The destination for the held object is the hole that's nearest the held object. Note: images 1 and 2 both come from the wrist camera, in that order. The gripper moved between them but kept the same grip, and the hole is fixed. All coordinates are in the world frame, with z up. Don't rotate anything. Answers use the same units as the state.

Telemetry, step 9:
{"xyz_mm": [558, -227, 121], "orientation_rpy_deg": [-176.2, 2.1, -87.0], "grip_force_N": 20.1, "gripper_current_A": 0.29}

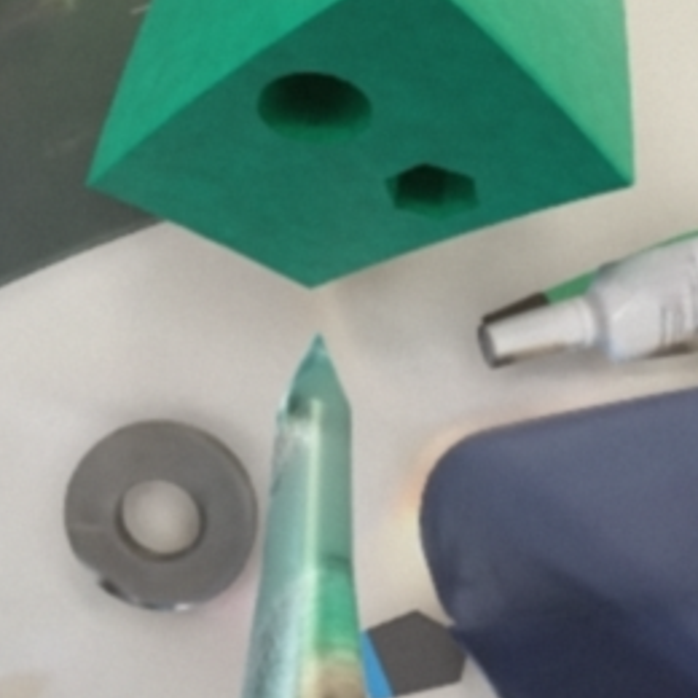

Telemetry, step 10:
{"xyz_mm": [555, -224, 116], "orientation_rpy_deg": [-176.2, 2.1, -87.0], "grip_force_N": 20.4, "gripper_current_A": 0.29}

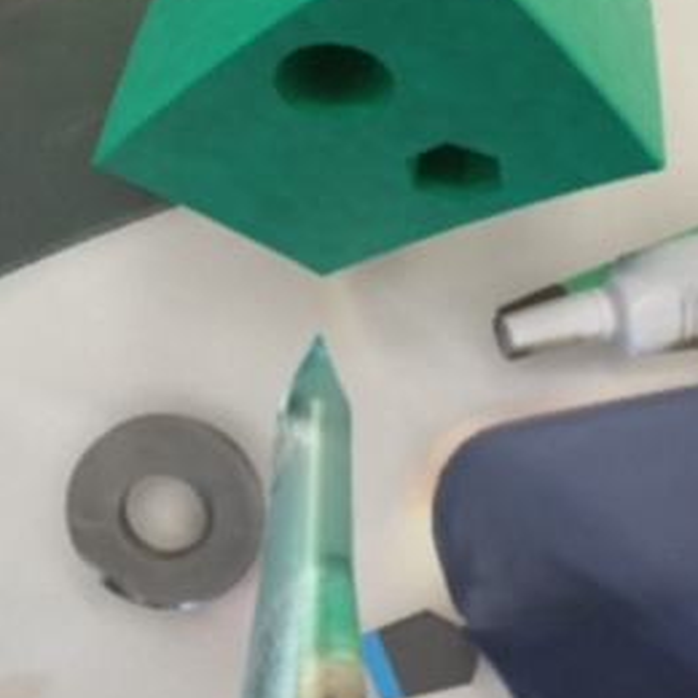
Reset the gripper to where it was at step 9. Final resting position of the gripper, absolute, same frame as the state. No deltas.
[558, -227, 121]
